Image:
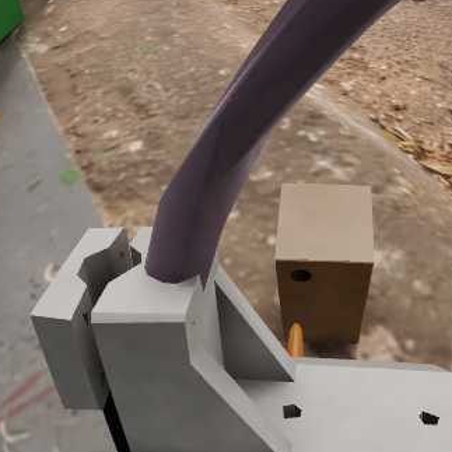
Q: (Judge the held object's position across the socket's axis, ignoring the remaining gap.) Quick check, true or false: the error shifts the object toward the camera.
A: False
